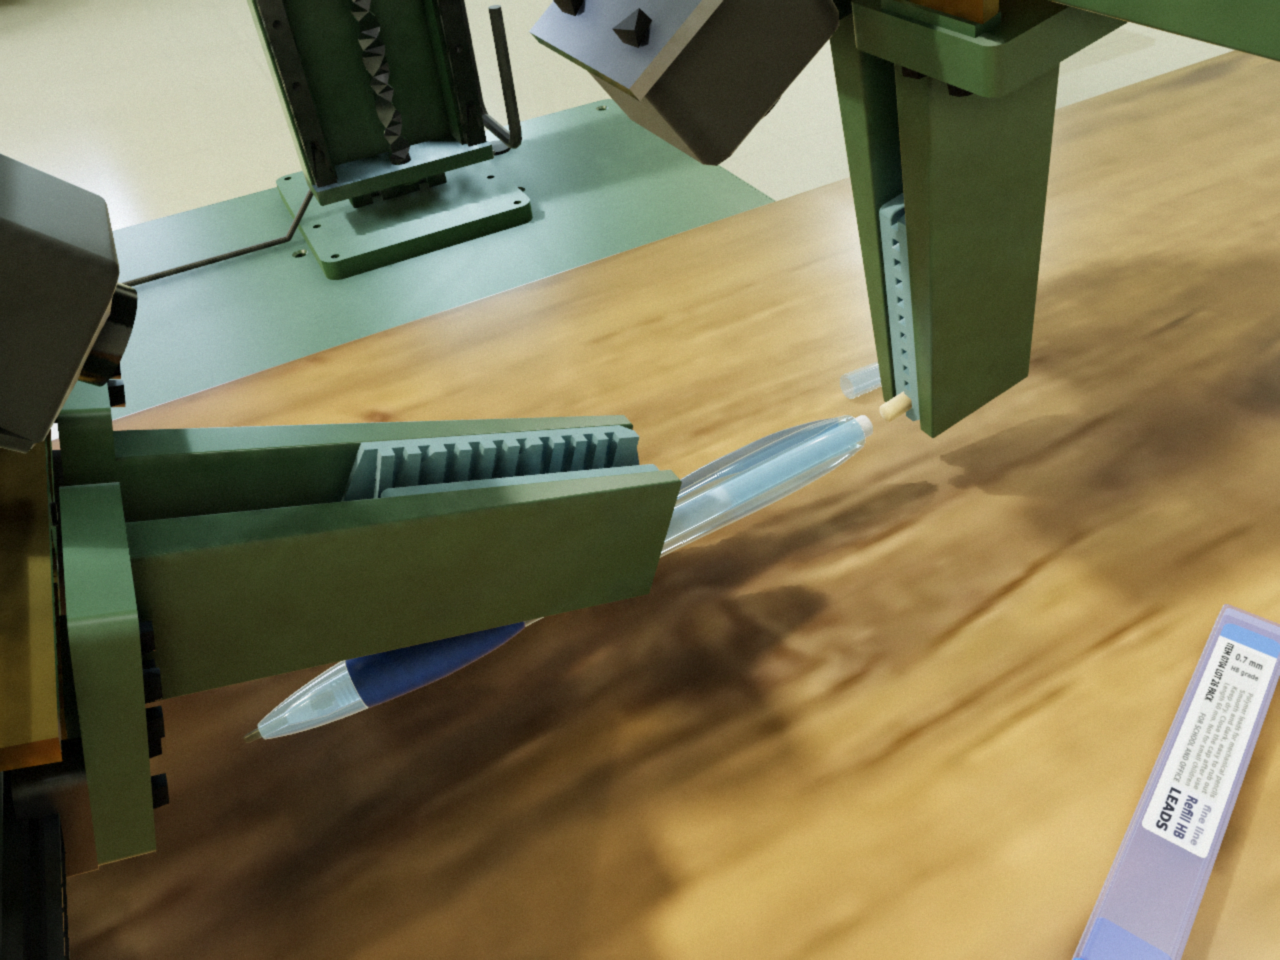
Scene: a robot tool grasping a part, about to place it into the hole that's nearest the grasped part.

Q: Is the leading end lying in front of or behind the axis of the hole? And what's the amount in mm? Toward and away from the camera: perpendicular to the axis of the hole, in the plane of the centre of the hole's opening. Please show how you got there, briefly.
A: Leading end at [884, 414], hole at [866, 424]
Gap along the axis ≈ 2.9 mm
Pushed straight in, it lands at [872, 420]
Its miss has a component of 6.7 px toward the viewer
Scale that way ≈ 2.47 px/mm
Offset = 6.7 / 2.47 = 2.7 mm
So: 2.7 mm in front

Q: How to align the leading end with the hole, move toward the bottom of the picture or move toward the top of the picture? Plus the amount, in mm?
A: 0.2 mm down

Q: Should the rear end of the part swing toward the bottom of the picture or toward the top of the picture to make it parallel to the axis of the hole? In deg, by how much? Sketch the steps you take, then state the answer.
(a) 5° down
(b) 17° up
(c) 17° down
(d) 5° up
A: Leading end at [884, 414]
10 mm back along its center line: [925, 388]
If it were straight, that would be at [926, 393]
The difference has a component of 4.5 px toward the top of the picture
At about 5.18 px/mm, that's 4.5 / 5.18 = 0.9 mm
Its rear end leans asin(0.9 / 10) = 5° that way, so its leading end points toward the bottom of the picture
So: a
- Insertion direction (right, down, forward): [-0.87, 0.43, -0.24]
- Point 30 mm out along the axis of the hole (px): [988, 362]
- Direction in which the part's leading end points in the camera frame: [-0.84, 0.51, -0.18]
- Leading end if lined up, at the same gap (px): [879, 418]
